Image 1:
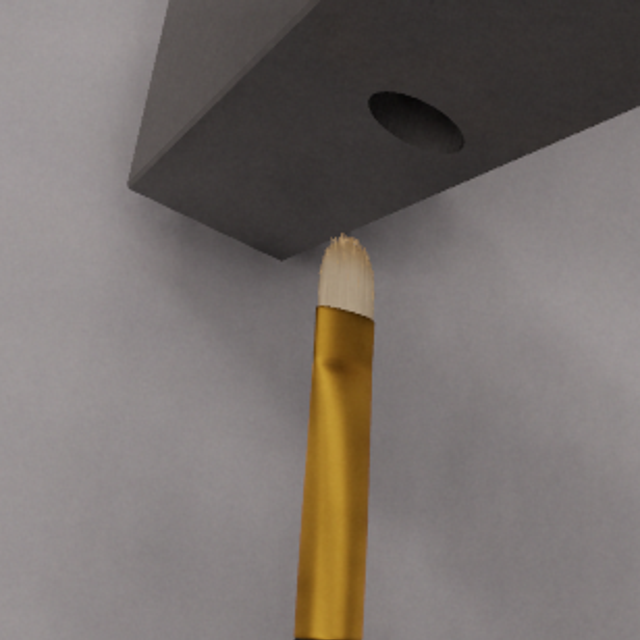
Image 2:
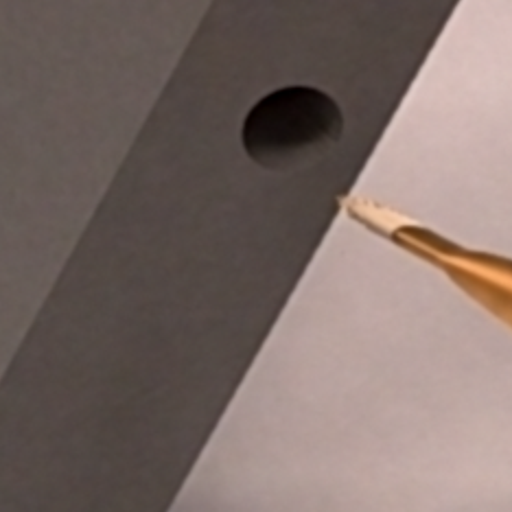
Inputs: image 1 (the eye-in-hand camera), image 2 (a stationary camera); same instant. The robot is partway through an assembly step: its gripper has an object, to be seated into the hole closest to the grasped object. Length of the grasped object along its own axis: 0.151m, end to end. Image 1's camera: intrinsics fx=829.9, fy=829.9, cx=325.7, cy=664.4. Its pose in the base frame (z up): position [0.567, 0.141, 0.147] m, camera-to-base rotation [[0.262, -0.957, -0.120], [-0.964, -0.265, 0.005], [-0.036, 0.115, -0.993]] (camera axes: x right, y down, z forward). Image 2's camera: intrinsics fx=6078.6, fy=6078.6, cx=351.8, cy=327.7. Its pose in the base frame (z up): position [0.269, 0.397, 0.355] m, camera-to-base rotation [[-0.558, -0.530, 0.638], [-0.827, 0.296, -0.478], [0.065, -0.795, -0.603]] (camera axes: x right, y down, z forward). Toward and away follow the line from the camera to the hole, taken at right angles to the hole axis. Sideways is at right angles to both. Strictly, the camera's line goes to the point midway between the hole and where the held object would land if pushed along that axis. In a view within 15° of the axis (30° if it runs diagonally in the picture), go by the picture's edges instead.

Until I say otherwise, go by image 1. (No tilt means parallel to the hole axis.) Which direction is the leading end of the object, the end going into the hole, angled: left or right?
left
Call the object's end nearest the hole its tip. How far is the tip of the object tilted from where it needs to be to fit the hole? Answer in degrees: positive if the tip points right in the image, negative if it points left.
-11.8°
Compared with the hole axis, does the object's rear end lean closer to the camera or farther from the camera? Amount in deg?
Closer, 5.0°
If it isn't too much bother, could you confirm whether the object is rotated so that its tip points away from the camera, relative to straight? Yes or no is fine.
Yes
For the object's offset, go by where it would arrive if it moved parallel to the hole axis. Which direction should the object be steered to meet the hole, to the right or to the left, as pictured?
It should be steered to the right.
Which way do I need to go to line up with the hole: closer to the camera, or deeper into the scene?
Deeper into the scene.
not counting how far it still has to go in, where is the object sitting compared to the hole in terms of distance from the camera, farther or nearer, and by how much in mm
nearer, 1.7 mm
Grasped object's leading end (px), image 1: x=351, y=234
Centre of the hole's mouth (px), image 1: x=417, y=124
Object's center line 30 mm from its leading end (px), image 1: x=335, y=522
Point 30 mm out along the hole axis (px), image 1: x=341, y=407
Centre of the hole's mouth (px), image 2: x=292, y=129
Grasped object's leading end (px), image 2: x=344, y=200
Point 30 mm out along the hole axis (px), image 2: x=493, y=313
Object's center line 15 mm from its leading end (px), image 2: x=476, y=271
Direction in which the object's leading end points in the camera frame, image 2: [-0.72, -0.40, 0.56]
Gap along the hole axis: 13.1 mm
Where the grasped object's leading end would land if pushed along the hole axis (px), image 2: x=259, y=121
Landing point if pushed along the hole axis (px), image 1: x=384, y=104
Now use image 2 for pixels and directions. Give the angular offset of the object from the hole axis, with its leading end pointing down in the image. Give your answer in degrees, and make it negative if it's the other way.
+11.9
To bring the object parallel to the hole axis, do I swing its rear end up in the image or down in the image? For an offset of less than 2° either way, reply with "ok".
Down
